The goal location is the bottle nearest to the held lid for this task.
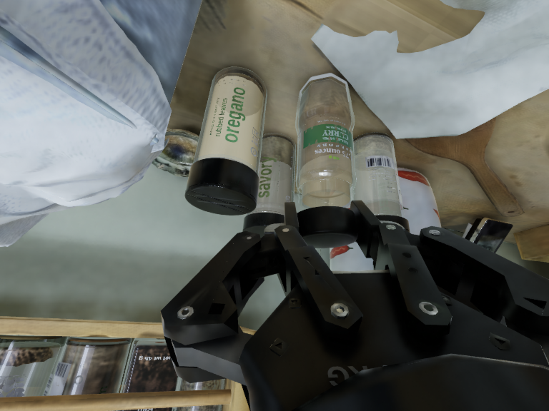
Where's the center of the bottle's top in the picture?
(325,202)
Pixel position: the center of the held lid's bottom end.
(323,217)
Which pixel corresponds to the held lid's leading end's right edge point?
(354,215)
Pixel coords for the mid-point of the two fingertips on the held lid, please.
(321,213)
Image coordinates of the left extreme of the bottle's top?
(298,203)
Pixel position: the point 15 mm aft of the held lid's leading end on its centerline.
(324,239)
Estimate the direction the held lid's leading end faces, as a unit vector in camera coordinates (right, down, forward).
[0.00, -0.92, 0.40]
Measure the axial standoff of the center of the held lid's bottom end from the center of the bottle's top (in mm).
10 mm
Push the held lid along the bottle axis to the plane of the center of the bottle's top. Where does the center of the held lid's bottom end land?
(322,203)
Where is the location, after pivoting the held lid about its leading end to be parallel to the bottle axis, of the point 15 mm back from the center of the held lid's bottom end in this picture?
(323,238)
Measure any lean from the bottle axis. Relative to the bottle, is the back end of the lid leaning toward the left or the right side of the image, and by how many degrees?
Toward the right side, 4 degrees
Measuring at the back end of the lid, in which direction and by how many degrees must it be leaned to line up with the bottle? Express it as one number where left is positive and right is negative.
+4°
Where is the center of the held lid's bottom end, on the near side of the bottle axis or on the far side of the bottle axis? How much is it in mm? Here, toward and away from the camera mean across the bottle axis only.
far side, 2 mm
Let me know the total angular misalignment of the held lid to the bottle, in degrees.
4°
